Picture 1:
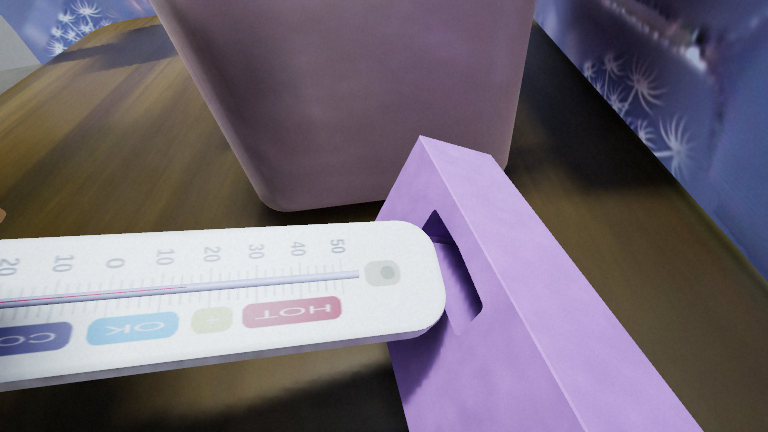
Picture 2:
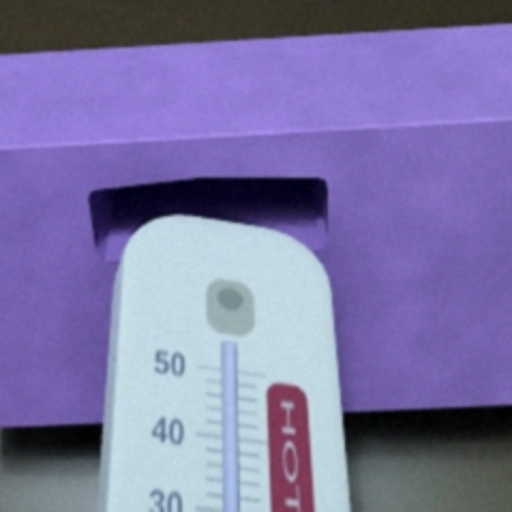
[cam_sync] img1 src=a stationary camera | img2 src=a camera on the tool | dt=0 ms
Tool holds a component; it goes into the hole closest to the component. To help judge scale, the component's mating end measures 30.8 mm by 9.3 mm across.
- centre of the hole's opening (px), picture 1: (445, 265)
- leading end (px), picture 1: (436, 274)
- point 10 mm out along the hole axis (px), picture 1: (415, 262)
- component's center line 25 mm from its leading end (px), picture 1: (345, 282)
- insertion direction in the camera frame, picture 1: [0.89, 0.15, 0.43]
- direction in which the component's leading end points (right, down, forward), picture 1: [0.97, -0.04, 0.25]
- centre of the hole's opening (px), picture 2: (209, 217)
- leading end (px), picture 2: (221, 236)
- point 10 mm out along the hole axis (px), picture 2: (209, 255)
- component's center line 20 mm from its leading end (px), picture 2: (222, 348)
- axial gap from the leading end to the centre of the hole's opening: 3 mm
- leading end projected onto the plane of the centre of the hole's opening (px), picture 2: (221, 226)
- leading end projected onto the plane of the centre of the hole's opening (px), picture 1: (445, 274)
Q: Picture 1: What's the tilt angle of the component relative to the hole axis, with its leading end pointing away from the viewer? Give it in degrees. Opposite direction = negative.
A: -12
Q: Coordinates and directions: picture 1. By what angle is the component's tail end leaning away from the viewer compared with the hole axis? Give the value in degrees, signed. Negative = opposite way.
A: 12
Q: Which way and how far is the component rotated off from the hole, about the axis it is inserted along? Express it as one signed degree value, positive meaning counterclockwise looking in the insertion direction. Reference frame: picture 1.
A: -17°
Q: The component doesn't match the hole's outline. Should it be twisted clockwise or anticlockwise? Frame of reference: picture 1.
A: anticlockwise
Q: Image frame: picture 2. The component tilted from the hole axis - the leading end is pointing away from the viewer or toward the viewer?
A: toward
